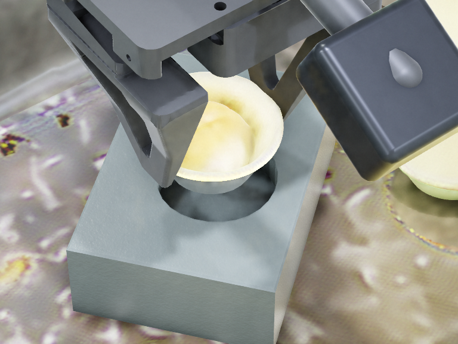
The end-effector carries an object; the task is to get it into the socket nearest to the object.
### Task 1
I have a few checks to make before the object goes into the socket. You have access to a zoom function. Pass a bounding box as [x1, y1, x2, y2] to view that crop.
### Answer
[60, 0, 340, 280]
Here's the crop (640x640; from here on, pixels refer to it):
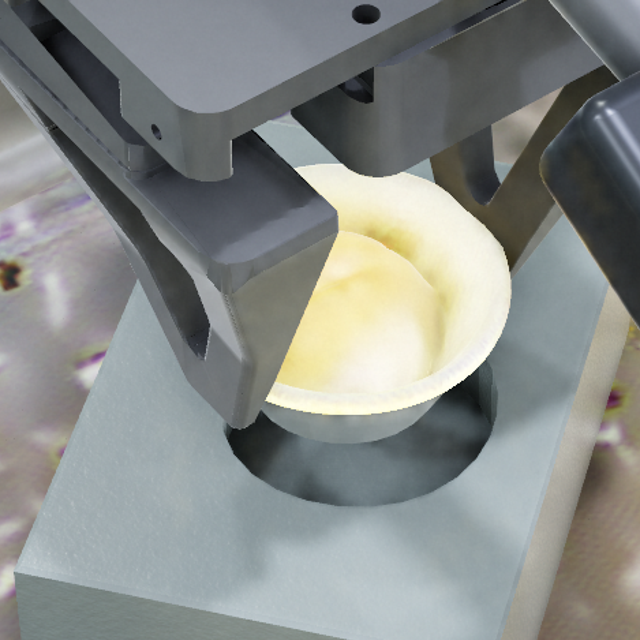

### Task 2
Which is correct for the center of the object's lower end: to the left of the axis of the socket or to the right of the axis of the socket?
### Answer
left

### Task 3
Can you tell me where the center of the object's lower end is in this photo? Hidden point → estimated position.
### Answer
(344, 372)

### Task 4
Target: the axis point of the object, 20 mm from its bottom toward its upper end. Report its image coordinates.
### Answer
(345, 289)

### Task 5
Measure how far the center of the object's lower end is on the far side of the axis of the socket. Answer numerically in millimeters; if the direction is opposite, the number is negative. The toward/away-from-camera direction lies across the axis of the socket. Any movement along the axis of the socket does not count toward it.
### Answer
4.2

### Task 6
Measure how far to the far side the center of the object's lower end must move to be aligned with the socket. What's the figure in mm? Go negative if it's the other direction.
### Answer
-4.2

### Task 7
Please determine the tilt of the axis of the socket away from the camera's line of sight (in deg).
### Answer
42.3°

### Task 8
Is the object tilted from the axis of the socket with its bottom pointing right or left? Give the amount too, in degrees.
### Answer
left, 0.9°

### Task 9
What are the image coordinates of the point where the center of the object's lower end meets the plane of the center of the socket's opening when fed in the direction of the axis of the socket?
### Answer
(344, 381)

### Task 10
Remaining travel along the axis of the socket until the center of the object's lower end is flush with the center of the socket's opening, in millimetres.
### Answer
2.3 mm

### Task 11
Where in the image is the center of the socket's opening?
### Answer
(357, 400)
